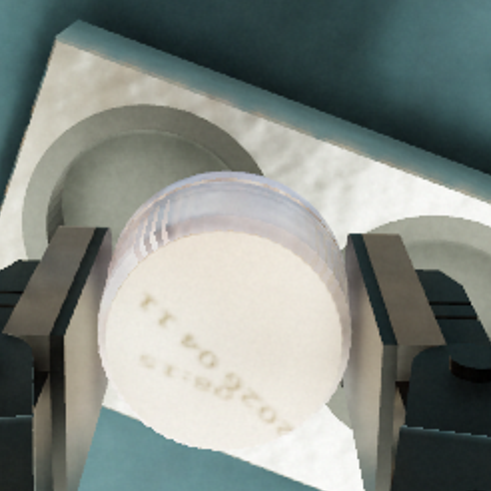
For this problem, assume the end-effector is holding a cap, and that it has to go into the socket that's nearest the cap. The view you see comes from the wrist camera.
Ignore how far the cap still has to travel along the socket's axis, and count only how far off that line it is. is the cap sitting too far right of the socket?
yes

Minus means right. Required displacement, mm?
13.7 mm

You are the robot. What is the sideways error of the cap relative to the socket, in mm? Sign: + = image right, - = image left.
+13.7 mm

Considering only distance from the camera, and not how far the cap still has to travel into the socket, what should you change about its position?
Move it farther from the camera

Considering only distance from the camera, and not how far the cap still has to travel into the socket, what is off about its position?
It is too close to the camera

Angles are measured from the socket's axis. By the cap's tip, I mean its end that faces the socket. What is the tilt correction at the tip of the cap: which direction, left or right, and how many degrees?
Right, 4°

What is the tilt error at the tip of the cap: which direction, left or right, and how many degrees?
Left, 4°

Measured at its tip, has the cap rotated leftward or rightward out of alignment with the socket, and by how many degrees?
Leftward, 4°

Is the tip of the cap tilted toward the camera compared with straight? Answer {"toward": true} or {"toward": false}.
{"toward": false}

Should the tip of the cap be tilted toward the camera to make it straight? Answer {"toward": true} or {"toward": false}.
{"toward": true}

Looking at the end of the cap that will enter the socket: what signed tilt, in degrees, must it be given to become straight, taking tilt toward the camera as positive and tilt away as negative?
2°
